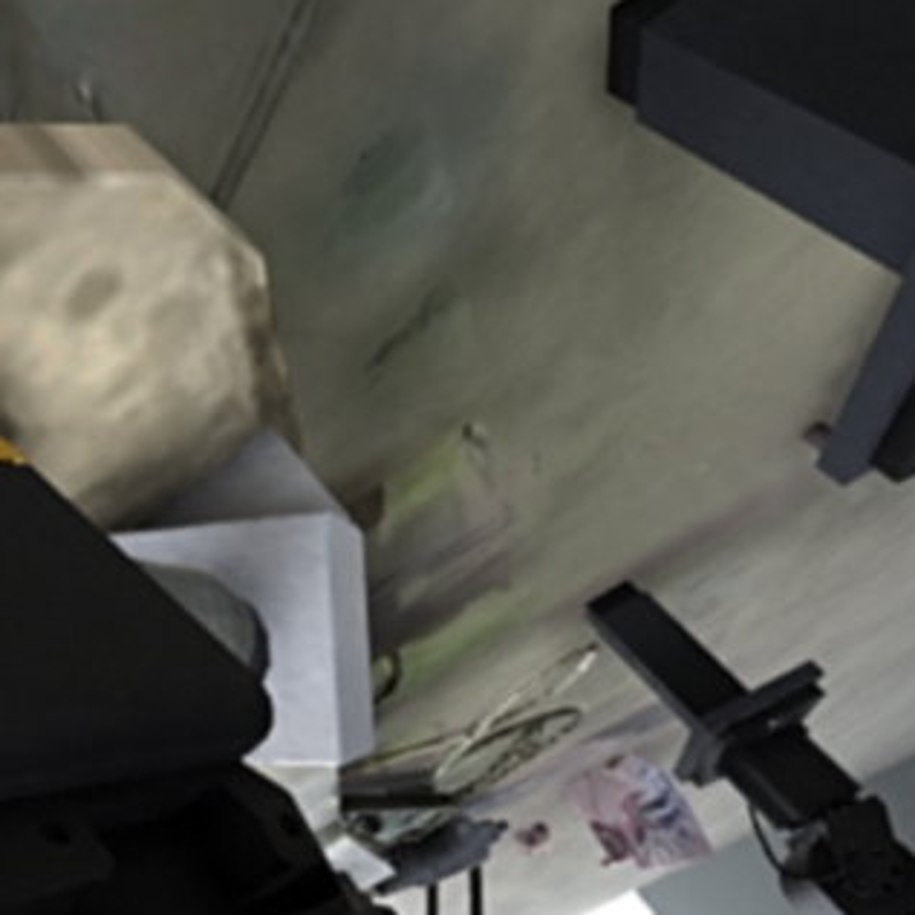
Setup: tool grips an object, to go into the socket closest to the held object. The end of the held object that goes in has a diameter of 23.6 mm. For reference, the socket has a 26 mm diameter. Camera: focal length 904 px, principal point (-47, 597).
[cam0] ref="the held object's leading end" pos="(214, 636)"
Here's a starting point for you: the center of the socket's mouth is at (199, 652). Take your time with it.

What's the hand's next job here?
Swing the object's rear end 24° to the near side, pivoting on its leading end. Shift the object 3 mm toward the bottom of the picture and 5 mm to the far side. Then guide it straight in.
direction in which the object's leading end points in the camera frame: [0.84, 0.08, 0.53]
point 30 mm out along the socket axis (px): (138, 650)
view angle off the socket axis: 19°
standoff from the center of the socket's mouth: 7 mm
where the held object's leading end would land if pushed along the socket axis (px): (226, 637)
